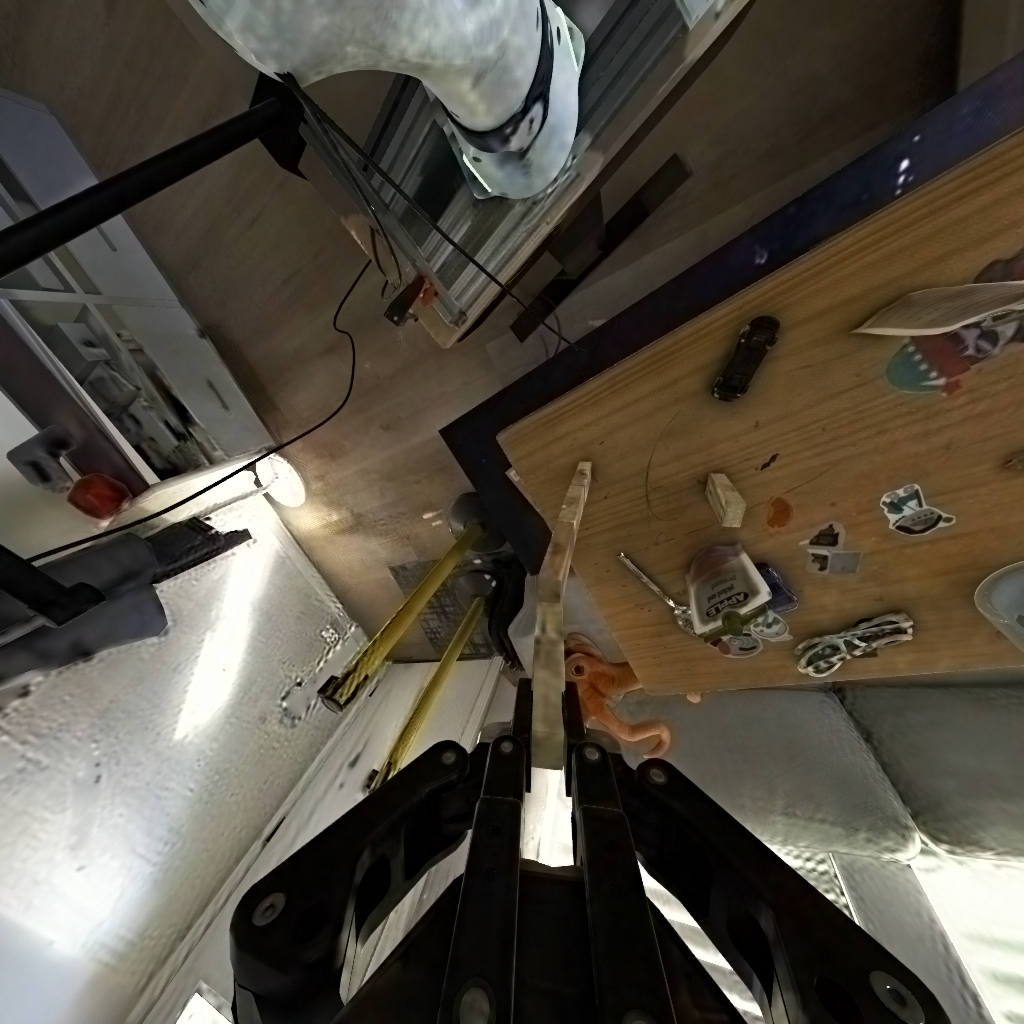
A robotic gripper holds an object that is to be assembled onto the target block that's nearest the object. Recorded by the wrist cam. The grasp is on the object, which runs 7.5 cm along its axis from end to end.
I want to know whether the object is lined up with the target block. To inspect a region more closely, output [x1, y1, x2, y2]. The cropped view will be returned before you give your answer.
[380, 510, 650, 780]
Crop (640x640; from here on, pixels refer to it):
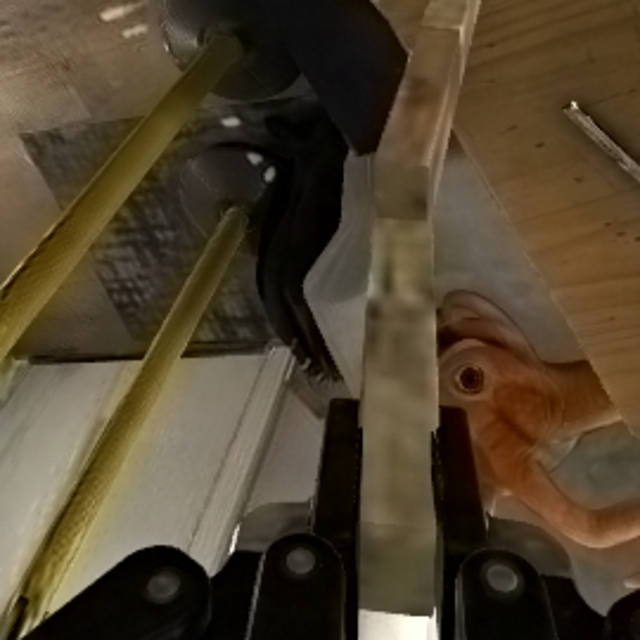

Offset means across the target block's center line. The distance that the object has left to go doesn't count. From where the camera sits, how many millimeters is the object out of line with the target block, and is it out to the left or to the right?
3.7 mm, to the right

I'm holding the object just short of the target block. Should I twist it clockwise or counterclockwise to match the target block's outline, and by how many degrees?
Counterclockwise, 3 degrees.

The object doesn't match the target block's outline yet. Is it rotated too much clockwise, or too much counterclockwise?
It's rotated too much clockwise.

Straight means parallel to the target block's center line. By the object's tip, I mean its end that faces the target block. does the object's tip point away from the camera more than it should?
yes

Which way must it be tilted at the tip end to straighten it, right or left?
right

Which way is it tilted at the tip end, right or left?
left

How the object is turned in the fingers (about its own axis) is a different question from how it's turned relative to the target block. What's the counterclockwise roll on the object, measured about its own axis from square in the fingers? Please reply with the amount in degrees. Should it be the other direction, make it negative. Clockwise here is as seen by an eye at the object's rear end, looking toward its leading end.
-1

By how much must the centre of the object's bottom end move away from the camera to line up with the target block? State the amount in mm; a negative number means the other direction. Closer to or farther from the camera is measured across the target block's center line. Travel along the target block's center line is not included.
-1.7
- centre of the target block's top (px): (401, 198)
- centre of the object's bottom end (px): (399, 257)
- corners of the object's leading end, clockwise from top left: (372, 216), (432, 220), (426, 296), (369, 291)
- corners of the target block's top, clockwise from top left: (372, 158), (428, 166), (428, 236), (375, 228)
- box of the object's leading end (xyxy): [369, 216, 432, 296]
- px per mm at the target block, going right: 3.7
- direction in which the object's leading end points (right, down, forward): [0.11, -0.41, 0.91]
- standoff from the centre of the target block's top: 19.1 mm
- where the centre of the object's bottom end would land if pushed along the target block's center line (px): (412, 206)
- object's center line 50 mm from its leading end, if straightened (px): (352, 438)
